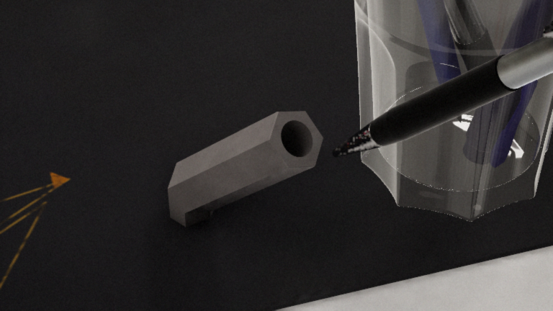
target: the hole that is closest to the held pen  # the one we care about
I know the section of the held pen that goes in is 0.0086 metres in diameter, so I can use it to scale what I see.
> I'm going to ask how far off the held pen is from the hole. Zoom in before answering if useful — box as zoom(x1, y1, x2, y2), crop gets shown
zoom(240, 100, 400, 260)
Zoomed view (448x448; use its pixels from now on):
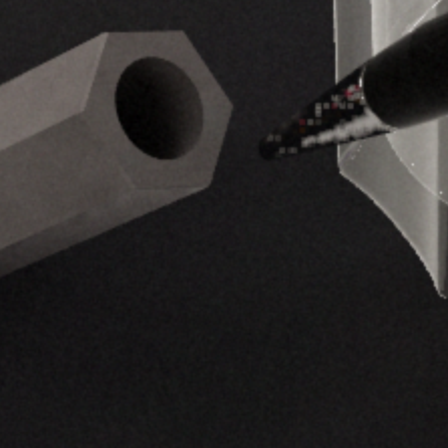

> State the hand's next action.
Shift the held pen 8 mm up in the image and 3 mm farther from the camera. Then push it straight in.

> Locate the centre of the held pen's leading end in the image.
(266, 150)

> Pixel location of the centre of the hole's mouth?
(159, 108)

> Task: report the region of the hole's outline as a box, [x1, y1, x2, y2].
[114, 57, 203, 159]

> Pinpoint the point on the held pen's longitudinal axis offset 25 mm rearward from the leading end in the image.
(427, 75)

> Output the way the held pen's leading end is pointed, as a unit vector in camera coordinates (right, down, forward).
[-0.54, 0.26, 0.80]

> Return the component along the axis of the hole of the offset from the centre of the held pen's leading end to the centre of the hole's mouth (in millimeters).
17 mm

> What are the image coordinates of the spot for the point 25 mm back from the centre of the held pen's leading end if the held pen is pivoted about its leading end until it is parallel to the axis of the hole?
(429, 79)

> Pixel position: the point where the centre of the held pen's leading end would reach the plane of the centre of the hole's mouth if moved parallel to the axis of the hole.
(168, 193)
